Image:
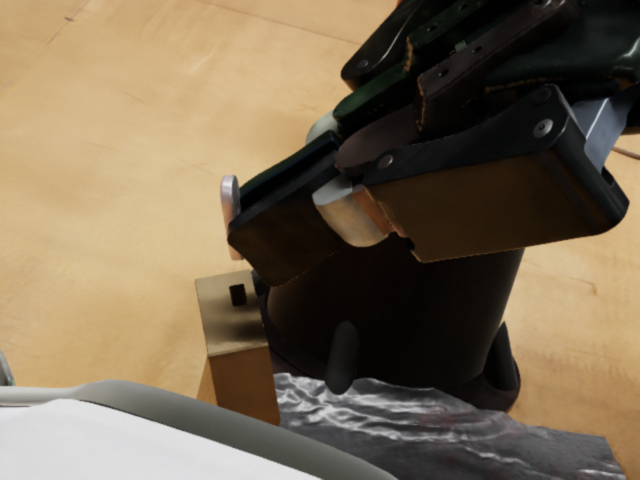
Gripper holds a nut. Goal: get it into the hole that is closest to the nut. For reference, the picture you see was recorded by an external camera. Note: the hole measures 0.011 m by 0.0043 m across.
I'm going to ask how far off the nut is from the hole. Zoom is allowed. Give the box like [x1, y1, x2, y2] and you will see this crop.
[150, 110, 390, 350]
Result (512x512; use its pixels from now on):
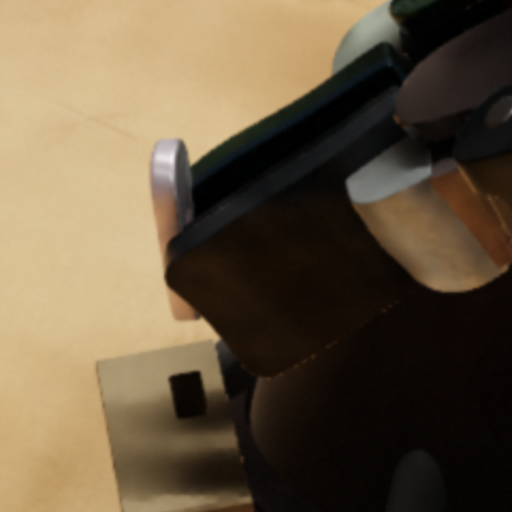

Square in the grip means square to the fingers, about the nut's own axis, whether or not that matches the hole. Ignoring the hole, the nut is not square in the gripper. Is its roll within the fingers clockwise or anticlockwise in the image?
Clockwise

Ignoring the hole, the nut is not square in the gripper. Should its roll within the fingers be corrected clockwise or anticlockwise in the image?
Anticlockwise

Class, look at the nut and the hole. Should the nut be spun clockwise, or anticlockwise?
anticlockwise

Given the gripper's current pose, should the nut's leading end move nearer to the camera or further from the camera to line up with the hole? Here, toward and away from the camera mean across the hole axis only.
Further

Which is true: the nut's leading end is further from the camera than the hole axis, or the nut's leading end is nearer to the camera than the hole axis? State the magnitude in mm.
7.0 mm nearer

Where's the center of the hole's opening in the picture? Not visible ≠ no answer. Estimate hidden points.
[188, 394]

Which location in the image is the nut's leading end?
[192, 312]

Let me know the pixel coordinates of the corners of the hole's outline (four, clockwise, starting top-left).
[167, 375], [199, 369], [210, 413], [177, 420]

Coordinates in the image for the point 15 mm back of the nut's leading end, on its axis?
[175, 210]

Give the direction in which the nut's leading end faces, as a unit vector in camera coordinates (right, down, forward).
[0.11, 0.85, 0.51]

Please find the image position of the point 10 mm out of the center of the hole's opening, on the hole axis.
[177, 330]

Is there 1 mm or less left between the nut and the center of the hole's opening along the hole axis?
No

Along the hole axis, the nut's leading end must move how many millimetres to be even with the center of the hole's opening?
16.4 mm

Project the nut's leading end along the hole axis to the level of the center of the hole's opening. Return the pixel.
[210, 420]
